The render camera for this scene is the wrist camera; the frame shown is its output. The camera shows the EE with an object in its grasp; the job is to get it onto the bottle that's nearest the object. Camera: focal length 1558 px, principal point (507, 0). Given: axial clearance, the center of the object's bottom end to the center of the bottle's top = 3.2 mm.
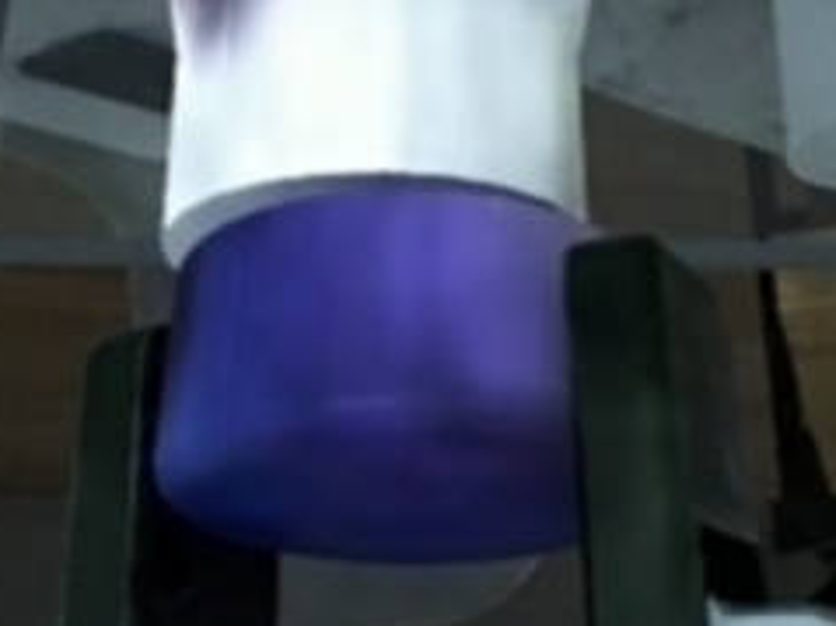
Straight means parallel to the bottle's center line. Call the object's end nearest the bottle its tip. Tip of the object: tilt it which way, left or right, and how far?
2° to the left
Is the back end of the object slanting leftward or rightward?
It slants leftward.
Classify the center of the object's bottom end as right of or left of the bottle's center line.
right
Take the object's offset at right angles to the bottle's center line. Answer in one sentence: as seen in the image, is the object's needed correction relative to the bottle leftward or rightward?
Its needed correction is leftward.
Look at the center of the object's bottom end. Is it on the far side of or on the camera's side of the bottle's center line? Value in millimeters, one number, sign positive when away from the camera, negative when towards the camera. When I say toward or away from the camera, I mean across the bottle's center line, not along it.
0.5
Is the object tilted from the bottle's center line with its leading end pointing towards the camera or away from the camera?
away
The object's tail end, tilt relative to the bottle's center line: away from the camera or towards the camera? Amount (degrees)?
5° towards
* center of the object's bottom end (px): (412, 289)
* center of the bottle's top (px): (376, 252)
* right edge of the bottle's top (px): (588, 251)
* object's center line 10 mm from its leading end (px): (408, 404)
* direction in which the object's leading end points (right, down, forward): [0.00, -0.83, 0.56]
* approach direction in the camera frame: [-0.03, -0.88, 0.48]
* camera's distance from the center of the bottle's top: 13.5 cm
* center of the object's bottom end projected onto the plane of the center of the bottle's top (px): (413, 254)
